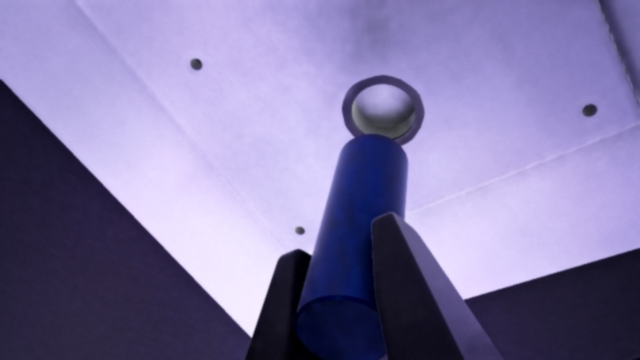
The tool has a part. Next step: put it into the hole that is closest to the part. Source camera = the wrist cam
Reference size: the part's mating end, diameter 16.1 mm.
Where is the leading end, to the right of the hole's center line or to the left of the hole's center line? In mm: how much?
left, 0.3 mm
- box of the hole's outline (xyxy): [351, 84, 415, 141]
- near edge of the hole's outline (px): [388, 84]
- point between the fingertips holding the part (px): [343, 245]
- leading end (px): [373, 163]
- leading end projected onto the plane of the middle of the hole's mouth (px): [382, 111]
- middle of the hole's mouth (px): [383, 113]
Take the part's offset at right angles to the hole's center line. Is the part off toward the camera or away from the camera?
toward the camera
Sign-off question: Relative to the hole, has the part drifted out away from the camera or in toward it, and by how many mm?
In toward the camera, 0.7 mm
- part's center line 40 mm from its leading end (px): [352, 289]
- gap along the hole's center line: 25.7 mm
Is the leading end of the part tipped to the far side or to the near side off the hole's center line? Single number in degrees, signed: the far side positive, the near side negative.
0.5
